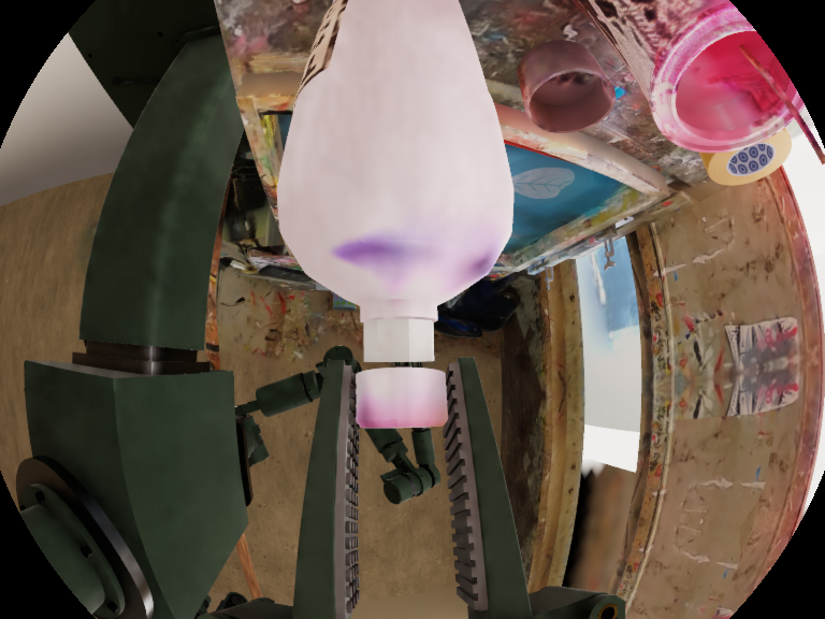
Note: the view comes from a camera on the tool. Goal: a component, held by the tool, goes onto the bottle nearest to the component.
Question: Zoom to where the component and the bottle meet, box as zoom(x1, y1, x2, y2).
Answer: zoom(310, 320, 440, 450)
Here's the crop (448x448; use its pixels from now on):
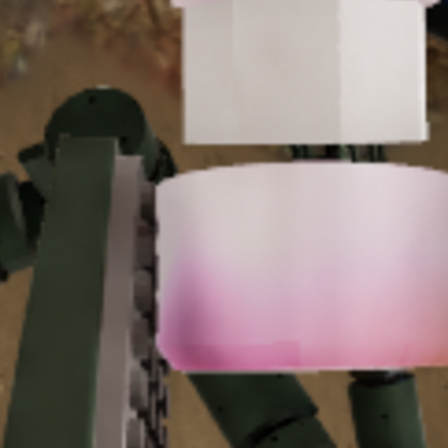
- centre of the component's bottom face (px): (311, 192)
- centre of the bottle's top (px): (308, 142)
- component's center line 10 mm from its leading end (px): (314, 303)
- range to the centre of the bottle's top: 9.6 cm
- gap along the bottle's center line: 4.5 mm
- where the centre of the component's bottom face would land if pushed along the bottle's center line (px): (310, 142)
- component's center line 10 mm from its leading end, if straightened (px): (313, 302)
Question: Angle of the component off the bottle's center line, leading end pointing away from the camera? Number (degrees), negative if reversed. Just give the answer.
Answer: 14
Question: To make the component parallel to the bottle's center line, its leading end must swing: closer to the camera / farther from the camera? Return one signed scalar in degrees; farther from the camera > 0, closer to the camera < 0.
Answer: -14
